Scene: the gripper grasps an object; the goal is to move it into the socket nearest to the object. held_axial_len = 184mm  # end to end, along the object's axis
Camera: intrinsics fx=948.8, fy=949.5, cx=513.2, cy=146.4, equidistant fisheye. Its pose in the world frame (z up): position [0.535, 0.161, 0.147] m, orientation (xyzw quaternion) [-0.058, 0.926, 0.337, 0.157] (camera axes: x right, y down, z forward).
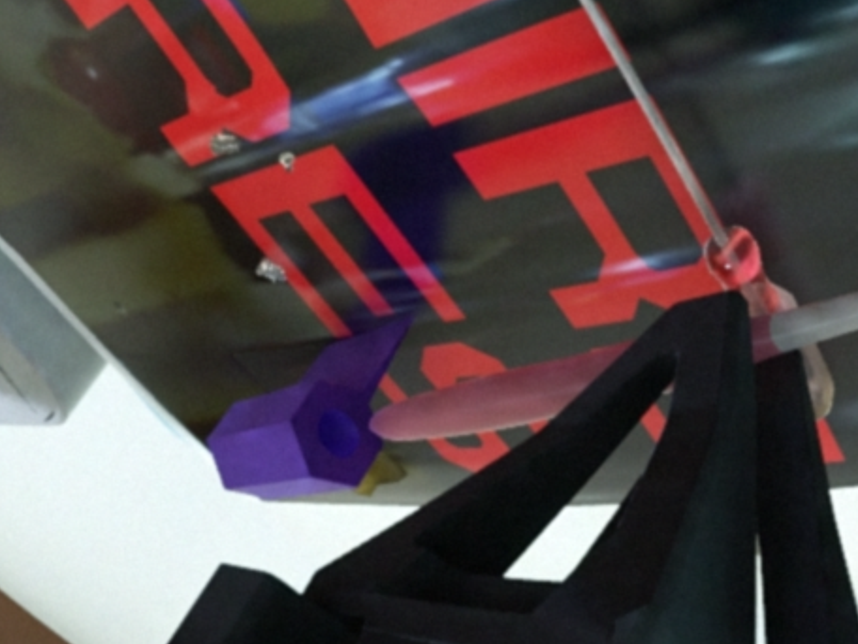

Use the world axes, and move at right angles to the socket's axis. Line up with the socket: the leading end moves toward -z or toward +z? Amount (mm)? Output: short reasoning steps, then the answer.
Move toward the bottom of the picture ≈ -0.2 mm, along [-0.49, 0.56, 0.67]
Move further from the camera ≈ -4.4 mm, along [-0.44, 0.50, -0.74]
z: -0.2 × 0.67 + -4.4 × -0.74 = 3.1 mm
Final answer: 3.1 mm +z

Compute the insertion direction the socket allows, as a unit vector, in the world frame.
[0.75, 0.66, 0.00]

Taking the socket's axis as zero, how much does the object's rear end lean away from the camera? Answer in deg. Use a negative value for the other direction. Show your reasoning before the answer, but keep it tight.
Leading end at (373, 426)
50 mm back along its center line: (518, 395)
If it were straight, that would be at (524, 391)
The difference has a component of 6.6 px nearer to the camera
At about 3.37 px/mm, that's 6.6 / 3.37 = 2.0 mm
Its rear end leans asin(2.0 / 50) = 2° that way, so its leading end points further from the camera
Final answer: -2

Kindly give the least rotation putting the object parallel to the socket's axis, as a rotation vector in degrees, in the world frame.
[1, -2, -1]

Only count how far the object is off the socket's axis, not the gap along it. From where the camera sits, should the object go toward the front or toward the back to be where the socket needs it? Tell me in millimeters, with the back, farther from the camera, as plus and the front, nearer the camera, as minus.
-4.4 mm

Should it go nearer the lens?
Yes

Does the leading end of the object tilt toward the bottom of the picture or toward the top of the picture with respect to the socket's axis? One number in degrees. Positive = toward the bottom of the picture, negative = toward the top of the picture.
-1

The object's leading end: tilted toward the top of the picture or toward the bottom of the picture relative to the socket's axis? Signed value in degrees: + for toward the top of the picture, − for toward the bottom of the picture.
1

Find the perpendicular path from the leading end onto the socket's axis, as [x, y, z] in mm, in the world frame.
[2.1, -2.3, 3.1]
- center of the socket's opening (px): (338, 433)
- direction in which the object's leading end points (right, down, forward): [-0.69, 0.34, 0.65]
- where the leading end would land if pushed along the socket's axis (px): (352, 431)
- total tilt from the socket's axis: 2°
